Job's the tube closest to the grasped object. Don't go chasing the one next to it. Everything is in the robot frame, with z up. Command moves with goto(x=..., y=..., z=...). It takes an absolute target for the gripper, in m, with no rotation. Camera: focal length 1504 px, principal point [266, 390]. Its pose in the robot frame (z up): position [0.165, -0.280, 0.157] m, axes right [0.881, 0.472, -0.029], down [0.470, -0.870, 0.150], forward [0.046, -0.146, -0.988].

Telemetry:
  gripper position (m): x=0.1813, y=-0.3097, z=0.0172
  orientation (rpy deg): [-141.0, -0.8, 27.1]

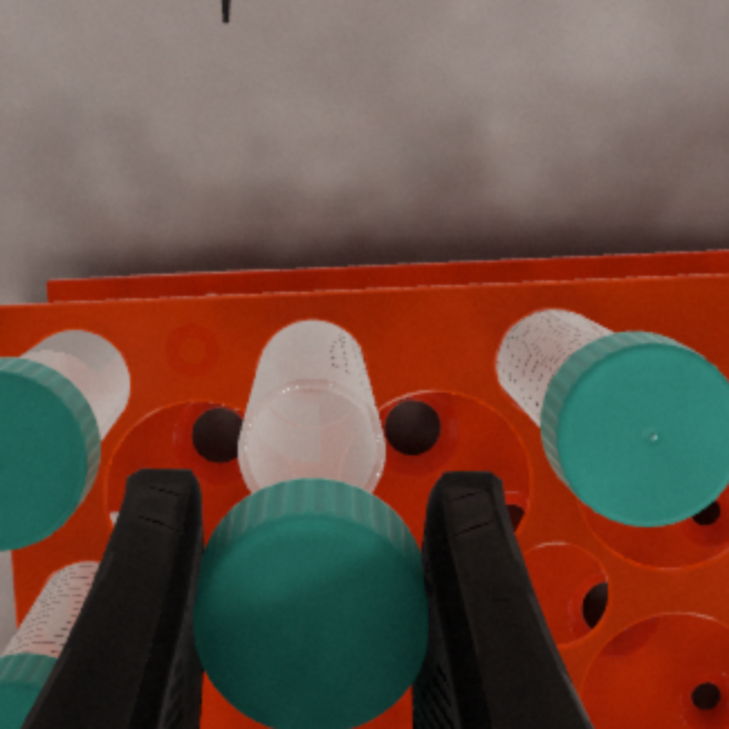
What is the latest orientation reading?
[-141.0, -0.8, 27.1]

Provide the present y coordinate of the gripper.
-0.3097

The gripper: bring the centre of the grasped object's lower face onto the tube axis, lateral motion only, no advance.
goto(x=0.1779, y=-0.3034, z=0.0172)
